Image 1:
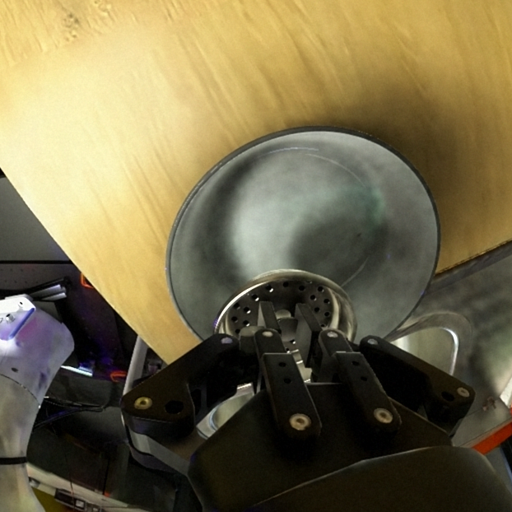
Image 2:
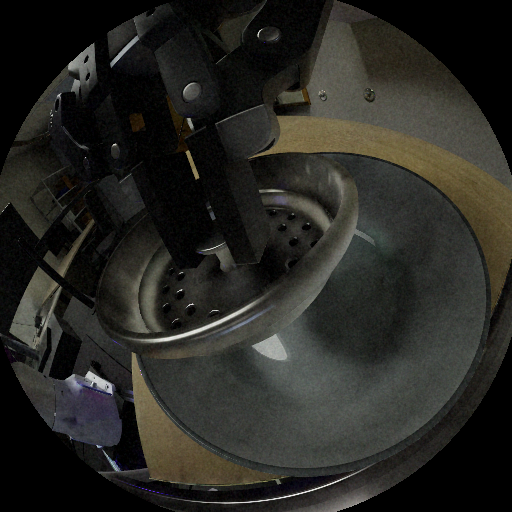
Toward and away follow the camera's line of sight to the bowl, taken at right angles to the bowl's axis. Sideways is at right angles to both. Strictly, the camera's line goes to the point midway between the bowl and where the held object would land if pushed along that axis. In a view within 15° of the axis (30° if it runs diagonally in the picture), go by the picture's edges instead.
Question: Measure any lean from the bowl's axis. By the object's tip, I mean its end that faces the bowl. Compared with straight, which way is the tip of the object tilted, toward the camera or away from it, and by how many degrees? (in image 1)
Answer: Away from the camera, 5°

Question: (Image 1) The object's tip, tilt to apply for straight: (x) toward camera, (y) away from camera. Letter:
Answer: x

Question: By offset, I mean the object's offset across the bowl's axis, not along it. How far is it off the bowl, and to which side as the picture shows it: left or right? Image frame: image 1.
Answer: 27.7 mm to the left

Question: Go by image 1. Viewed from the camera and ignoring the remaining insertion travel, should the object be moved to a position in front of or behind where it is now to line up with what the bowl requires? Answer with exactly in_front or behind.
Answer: in_front
